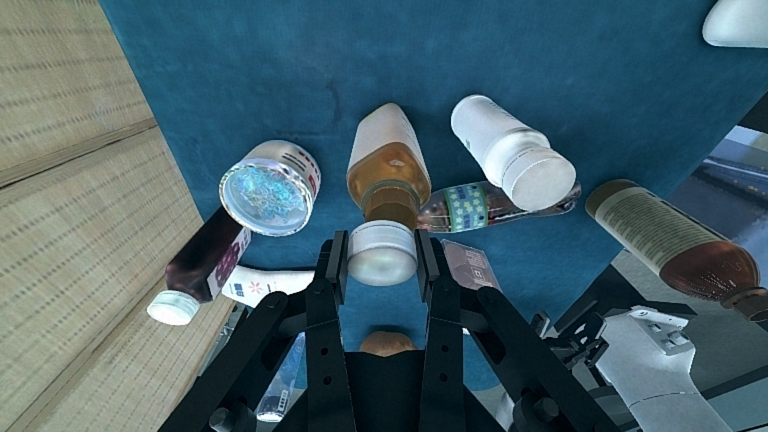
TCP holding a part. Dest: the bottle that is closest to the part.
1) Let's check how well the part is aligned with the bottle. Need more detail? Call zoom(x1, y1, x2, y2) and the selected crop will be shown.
zoom(330, 180, 450, 300)
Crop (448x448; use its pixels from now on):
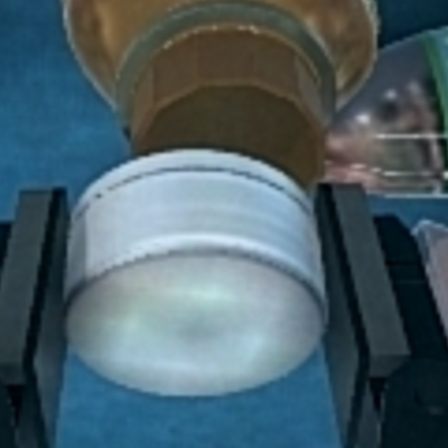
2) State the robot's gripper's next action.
Tilt the part's rear end 7 deg to the near side, pivoting on its leading end. Shift the part 6.6 mm right and 3.7 mm to the near side. Then guide it straight on.
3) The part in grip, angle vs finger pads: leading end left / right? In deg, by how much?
0 deg
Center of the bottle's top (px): (230, 158)
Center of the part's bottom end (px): (193, 235)
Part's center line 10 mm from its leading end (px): (194, 284)
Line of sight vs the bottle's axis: 39 deg
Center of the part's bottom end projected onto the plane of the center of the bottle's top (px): (193, 175)
